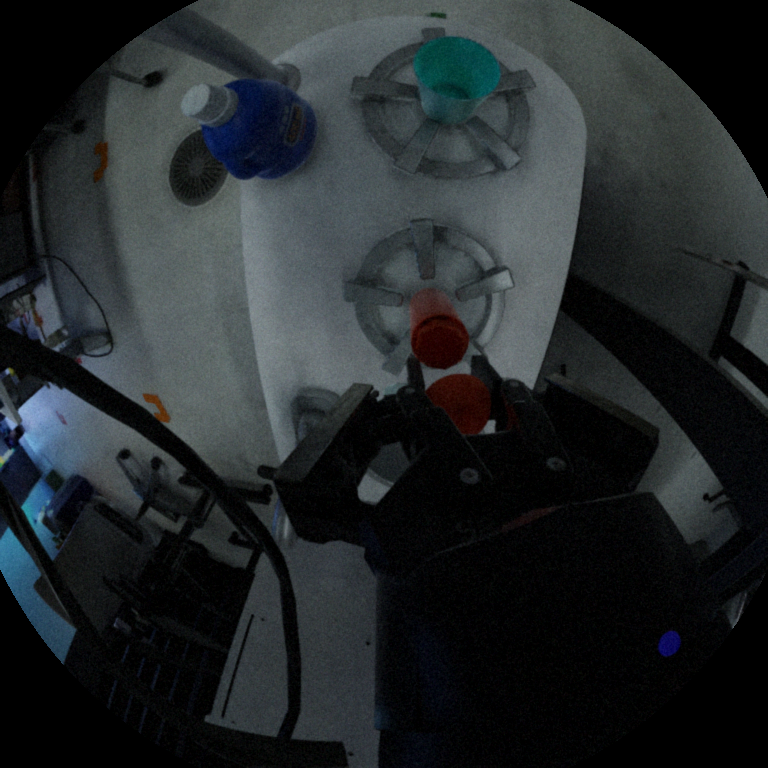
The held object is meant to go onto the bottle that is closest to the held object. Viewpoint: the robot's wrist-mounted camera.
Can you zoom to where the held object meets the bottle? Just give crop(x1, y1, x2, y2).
crop(350, 270, 530, 450)
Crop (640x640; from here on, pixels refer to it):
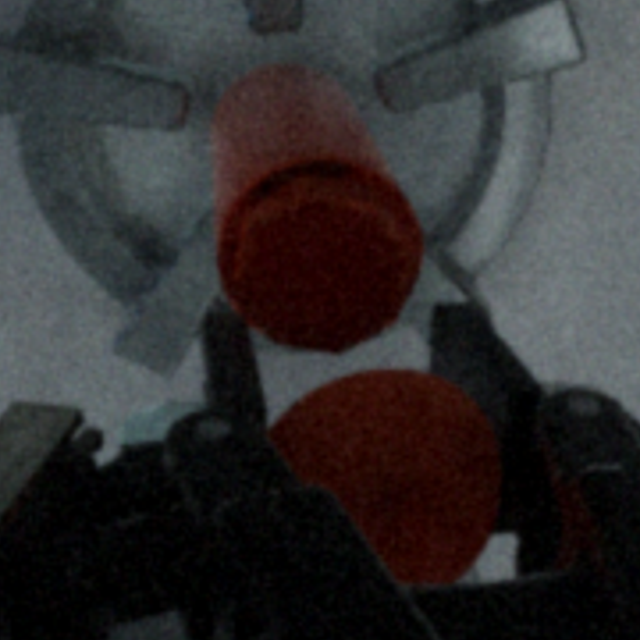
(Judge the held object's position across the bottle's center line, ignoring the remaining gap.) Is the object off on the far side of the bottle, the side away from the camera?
Yes
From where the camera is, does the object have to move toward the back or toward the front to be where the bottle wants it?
front
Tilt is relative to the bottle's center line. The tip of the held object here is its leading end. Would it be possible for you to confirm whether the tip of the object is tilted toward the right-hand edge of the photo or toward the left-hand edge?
It is tilted toward the left-hand edge.
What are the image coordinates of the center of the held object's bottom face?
(374, 476)
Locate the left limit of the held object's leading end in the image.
(250, 501)
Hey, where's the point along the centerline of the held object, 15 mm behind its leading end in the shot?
(395, 546)
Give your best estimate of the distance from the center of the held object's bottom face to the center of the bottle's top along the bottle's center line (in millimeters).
33.3
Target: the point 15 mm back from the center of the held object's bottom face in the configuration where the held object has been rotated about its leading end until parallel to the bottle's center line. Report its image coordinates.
(384, 546)
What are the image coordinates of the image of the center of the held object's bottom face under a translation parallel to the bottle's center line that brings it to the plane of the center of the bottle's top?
(354, 355)
